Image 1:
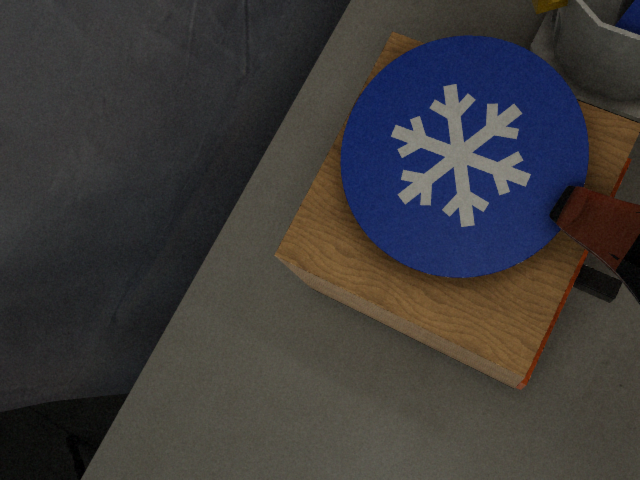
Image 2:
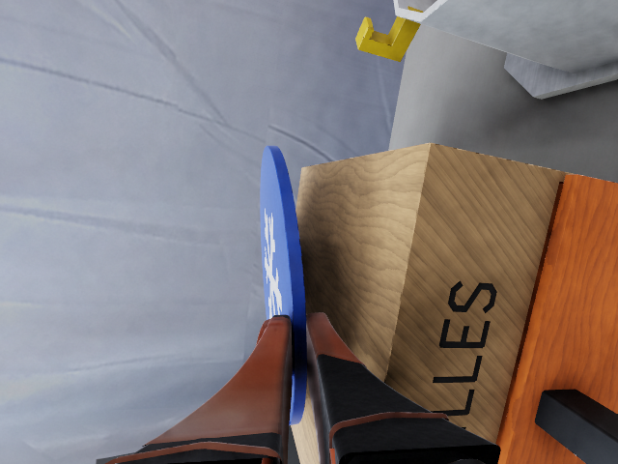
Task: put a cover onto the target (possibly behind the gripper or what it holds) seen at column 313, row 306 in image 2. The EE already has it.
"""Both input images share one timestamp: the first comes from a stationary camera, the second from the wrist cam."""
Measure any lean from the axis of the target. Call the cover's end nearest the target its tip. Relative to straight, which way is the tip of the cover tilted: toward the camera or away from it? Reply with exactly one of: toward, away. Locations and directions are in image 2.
toward

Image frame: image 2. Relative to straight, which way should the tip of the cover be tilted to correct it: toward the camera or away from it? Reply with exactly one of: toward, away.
away

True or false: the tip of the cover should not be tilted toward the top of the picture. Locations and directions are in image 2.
True

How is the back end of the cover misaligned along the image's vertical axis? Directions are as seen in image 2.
Tilted down

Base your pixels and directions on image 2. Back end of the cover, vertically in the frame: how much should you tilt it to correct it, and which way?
9°, up

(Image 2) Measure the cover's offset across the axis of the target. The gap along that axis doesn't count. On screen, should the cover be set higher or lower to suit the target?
lower
